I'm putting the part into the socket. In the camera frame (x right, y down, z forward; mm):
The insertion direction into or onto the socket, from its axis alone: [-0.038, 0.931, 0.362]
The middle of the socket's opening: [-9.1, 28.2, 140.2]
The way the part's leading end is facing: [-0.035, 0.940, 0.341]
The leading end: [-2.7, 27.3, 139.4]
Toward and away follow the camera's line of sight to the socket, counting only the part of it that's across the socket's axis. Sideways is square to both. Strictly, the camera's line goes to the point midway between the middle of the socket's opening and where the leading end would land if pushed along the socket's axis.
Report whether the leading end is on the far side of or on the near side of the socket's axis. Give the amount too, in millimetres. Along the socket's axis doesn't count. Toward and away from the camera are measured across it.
0.6 mm to the near side
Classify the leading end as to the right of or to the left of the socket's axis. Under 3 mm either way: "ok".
Right
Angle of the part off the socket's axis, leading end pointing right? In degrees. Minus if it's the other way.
0
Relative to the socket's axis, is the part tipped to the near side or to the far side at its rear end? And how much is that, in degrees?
1° to the far side
